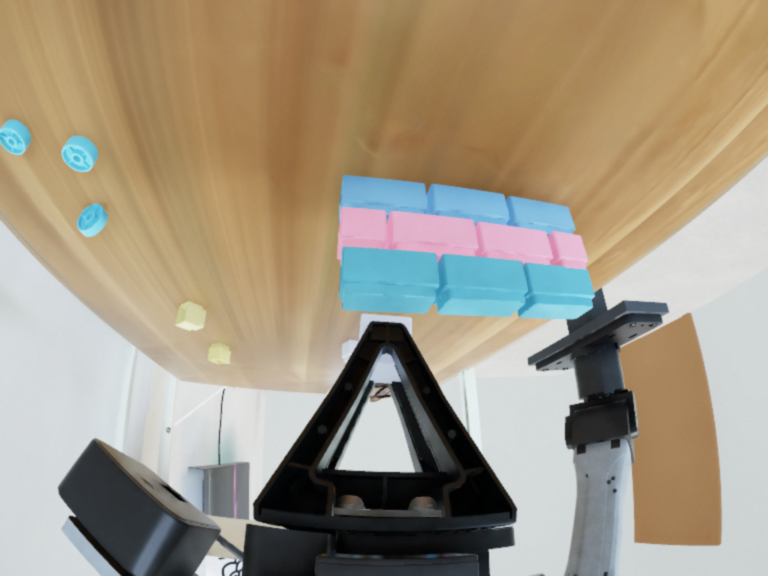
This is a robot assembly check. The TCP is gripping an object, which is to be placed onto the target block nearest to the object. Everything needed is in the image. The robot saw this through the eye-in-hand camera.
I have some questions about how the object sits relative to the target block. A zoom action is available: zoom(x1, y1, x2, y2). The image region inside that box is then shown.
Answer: zoom(300, 220, 480, 400)
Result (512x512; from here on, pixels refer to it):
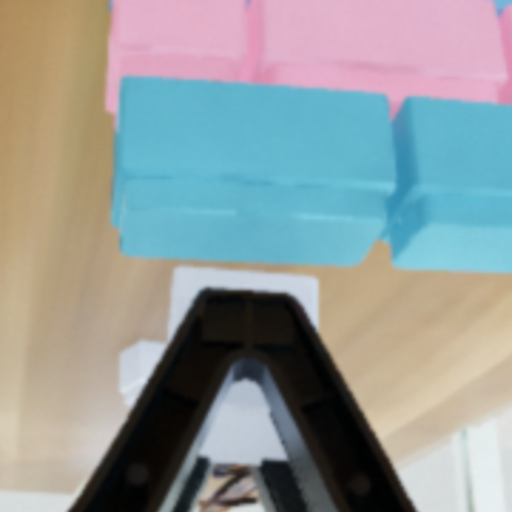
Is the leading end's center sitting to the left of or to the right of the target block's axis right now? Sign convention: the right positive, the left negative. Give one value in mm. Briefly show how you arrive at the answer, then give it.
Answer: Leading end at (240, 310), target block at (250, 240)
Gap along the axis ≈ 9.2 mm
Pushed straight on, it lands at (238, 251)
Its miss has a component of 11.4 px to the left
Scale that way ≈ 6.81 px/mm
Offset = 11.4 / 6.81 = 1.7 mm
So: -1.7
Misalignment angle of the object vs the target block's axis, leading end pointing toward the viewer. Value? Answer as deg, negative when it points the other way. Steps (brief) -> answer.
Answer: If it were straight, the object would be seen about 70° from end-on
It's seen about 56° from end-on
Its tail end leans 70 - 56 = 14° toward the viewer, so its leading end points away from the viewer
So: -14
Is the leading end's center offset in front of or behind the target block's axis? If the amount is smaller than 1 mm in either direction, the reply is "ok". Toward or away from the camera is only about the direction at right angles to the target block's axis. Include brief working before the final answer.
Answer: Leading end at (240, 310), target block at (250, 240)
Gap along the axis ≈ 9.2 mm
Pushed straight on, it lands at (238, 251)
Its miss has a component of 11.1 px away from the viewer
Scale that way ≈ 2.69 px/mm
Offset = 11.1 / 2.69 = 4.1 mm
So: Behind
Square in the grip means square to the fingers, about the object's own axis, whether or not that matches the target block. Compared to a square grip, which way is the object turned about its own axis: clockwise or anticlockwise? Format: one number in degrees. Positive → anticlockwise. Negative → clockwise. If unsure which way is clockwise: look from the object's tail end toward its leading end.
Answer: 0
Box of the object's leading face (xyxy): [169, 264, 318, 350]
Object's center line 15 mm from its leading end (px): (236, 400)
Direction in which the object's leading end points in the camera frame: [0.03, -0.76, 0.64]
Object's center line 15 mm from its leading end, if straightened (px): (242, 410)
